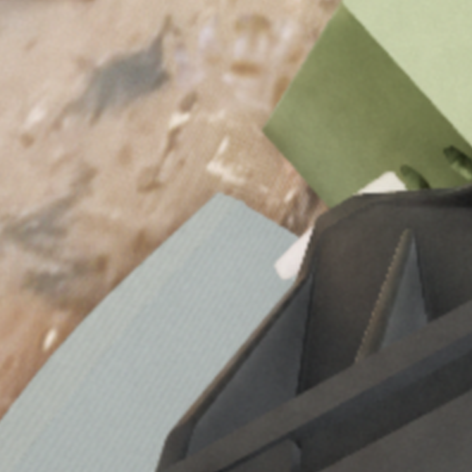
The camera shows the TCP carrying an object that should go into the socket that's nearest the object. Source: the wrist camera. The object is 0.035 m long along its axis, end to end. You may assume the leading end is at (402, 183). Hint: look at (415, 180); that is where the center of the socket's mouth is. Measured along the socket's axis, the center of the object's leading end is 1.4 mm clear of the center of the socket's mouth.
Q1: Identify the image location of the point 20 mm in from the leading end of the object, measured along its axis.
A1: (332, 232)

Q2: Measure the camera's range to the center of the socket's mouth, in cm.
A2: 13.6 cm

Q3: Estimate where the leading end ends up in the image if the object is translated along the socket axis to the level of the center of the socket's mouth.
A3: (406, 179)

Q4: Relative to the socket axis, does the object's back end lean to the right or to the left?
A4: left

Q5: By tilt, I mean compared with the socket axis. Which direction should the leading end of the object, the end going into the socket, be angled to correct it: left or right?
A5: left

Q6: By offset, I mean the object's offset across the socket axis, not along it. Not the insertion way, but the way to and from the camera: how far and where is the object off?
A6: 3.8 mm too far from the camera

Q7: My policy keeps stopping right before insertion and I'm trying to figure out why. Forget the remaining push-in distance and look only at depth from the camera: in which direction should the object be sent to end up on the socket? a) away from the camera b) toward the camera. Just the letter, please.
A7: b

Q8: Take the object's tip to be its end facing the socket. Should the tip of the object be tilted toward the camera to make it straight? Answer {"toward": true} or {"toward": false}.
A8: {"toward": false}

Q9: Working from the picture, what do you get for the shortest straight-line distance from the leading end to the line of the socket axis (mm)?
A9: 4.1
